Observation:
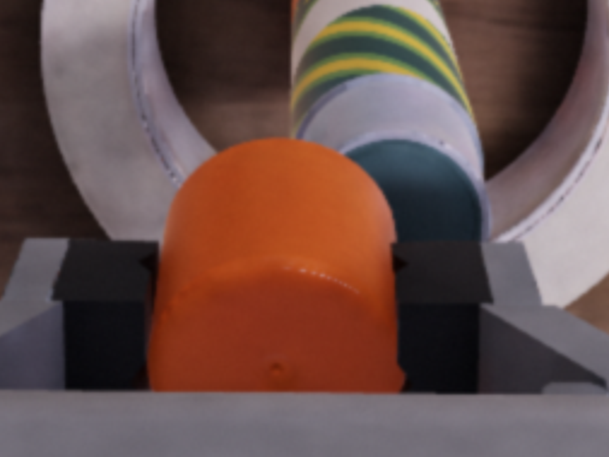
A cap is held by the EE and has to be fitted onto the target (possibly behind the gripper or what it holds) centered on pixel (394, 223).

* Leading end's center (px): x=279, y=239
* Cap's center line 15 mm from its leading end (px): x=277, y=318
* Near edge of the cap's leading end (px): x=272, y=137
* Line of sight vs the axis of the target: 24°
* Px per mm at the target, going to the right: 8.0
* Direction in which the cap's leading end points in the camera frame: [0.01, -0.31, 0.95]
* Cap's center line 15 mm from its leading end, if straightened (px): x=278, y=299
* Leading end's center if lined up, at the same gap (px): x=401, y=279
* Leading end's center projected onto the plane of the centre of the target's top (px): x=281, y=186
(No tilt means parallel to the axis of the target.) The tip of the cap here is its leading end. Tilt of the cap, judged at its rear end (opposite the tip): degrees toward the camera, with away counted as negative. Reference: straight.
-8°
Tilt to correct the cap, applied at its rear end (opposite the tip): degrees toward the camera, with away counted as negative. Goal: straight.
8°
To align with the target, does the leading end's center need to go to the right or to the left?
Right
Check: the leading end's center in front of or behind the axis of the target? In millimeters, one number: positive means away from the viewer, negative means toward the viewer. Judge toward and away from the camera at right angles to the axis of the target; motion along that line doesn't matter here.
-6
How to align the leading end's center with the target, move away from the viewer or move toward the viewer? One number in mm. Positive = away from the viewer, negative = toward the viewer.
6
